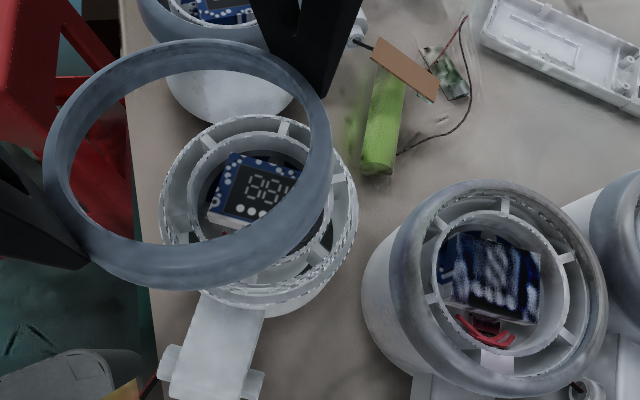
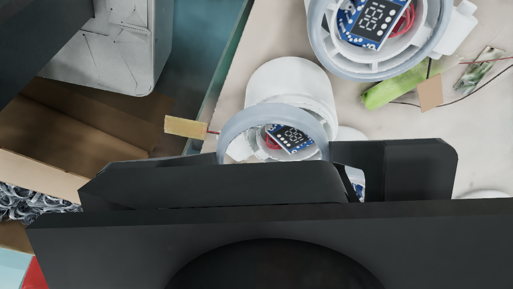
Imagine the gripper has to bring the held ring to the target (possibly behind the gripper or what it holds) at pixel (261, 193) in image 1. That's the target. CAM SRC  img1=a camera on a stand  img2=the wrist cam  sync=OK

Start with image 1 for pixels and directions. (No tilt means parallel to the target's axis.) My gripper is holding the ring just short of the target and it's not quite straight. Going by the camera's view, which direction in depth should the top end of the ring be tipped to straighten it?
Toward the camera
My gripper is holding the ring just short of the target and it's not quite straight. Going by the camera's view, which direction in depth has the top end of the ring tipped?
Away from the camera
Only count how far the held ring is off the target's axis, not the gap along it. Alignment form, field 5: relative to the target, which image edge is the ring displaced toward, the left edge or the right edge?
Left edge
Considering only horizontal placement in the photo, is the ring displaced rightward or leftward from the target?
It's displaced leftward.
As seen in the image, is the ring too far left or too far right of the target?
Too far left
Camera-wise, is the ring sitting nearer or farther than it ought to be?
farther
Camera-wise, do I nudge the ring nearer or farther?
nearer
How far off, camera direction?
3.2 mm too far from the camera.
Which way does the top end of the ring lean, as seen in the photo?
Left
